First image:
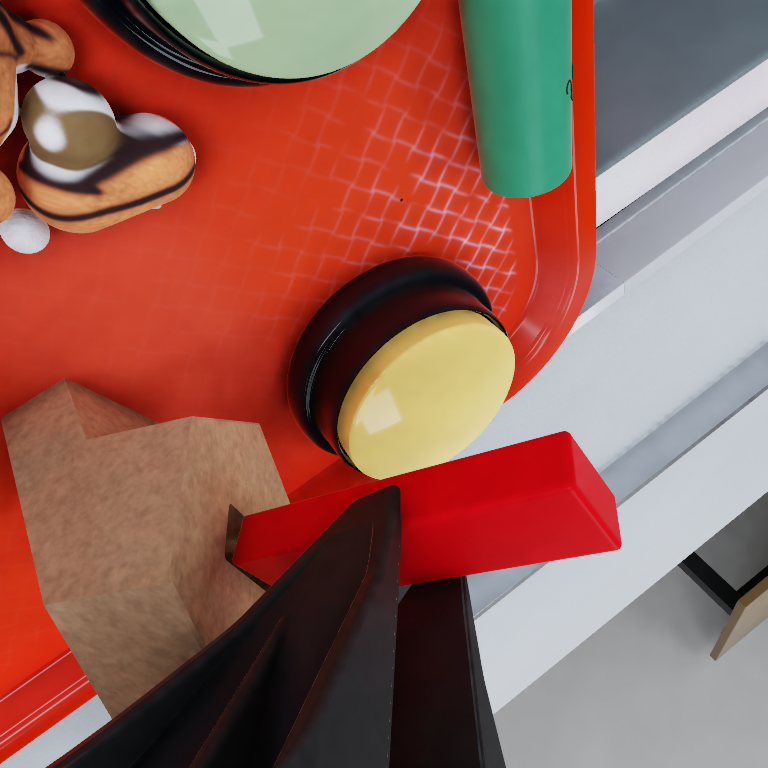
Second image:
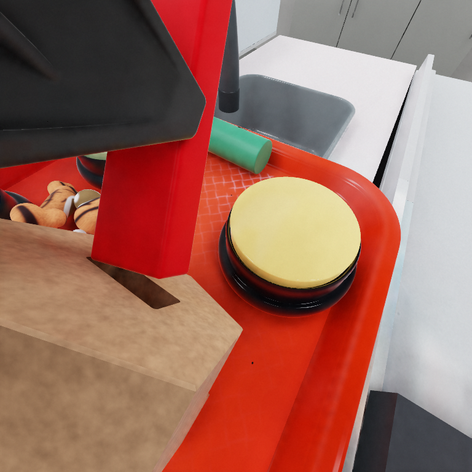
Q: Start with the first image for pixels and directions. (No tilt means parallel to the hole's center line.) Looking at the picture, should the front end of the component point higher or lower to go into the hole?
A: higher
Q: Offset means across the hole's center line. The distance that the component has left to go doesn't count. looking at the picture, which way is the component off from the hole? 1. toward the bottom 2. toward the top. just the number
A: 1
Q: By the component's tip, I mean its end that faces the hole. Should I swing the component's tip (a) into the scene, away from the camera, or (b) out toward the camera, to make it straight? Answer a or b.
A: b
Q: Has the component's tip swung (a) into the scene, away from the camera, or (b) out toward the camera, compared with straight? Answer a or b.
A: a
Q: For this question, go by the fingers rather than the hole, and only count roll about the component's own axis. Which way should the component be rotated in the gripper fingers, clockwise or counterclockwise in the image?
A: Clockwise
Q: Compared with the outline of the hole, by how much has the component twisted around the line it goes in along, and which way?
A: Clockwise, 6°.
